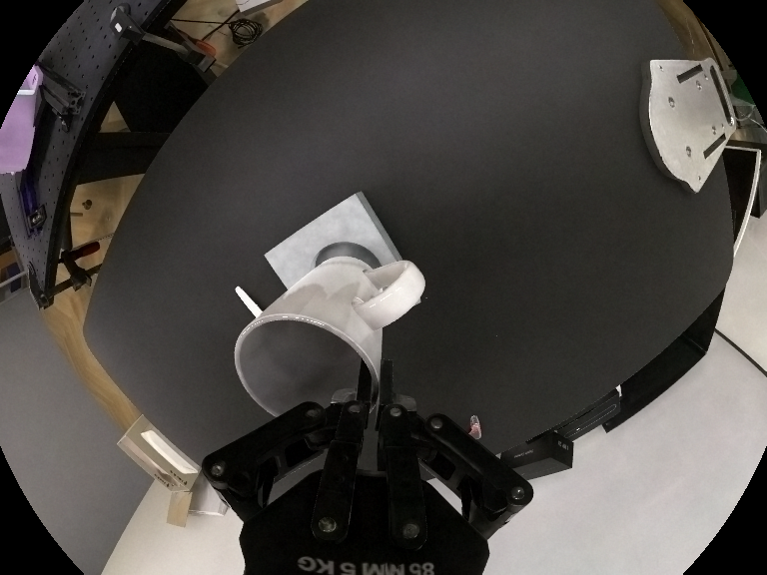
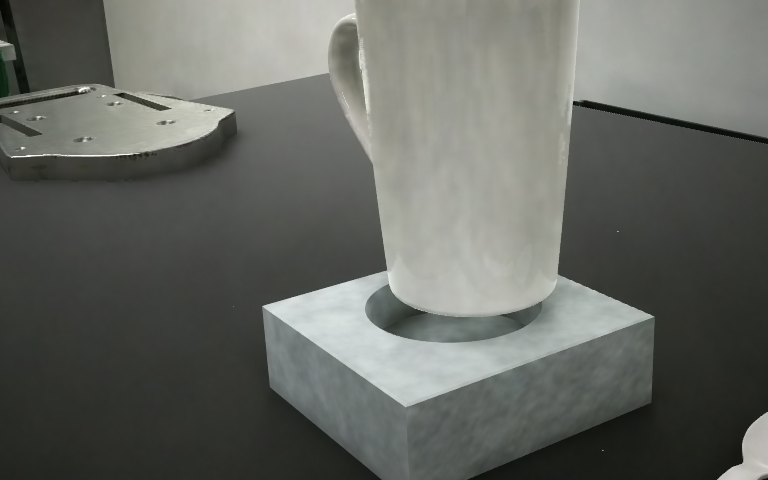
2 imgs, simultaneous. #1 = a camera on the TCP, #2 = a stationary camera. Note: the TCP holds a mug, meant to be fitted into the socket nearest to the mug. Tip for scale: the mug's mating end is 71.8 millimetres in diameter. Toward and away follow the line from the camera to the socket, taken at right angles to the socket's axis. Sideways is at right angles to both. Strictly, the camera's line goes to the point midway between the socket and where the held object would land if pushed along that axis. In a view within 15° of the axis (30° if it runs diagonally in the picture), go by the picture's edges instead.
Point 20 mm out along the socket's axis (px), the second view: (451, 259)
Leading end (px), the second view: (472, 283)

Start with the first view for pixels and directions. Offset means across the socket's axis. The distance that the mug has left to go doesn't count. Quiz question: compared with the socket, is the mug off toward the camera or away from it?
Away from it
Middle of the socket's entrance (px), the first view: (346, 279)

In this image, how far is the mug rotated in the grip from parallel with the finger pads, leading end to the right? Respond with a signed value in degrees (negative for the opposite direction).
+4
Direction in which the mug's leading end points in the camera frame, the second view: [0.05, 0.93, 0.36]
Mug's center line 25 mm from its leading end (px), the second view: (471, 226)
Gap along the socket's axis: 8.5 mm
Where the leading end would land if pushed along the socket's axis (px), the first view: (347, 287)
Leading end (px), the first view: (345, 291)
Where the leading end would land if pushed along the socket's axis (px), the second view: (472, 301)
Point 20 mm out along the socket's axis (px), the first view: (341, 287)
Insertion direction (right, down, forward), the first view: [0.07, -0.38, 0.92]
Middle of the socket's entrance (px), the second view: (452, 304)
